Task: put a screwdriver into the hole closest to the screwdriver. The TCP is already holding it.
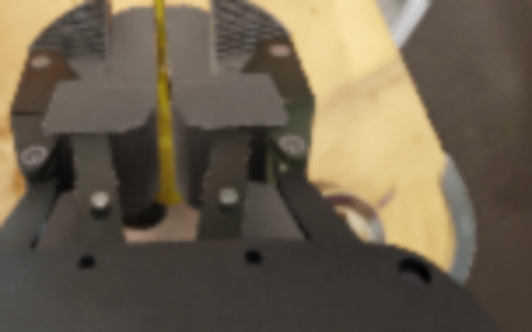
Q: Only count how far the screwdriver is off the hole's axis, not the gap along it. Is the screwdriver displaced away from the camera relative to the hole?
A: Yes

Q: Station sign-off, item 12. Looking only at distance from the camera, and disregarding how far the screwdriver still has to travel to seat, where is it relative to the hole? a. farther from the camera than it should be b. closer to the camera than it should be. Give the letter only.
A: a

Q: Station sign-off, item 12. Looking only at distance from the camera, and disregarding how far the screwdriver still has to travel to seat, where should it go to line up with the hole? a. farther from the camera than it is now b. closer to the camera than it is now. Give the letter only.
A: b

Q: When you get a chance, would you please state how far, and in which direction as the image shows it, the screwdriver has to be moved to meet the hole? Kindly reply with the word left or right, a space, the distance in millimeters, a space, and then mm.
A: left 13.5 mm

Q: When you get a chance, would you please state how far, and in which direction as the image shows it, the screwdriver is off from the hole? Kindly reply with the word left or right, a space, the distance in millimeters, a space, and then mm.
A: right 13.5 mm

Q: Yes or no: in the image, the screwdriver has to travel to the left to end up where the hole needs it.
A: Yes

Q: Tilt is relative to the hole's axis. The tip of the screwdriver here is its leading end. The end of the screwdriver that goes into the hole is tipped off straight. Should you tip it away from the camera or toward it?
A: toward
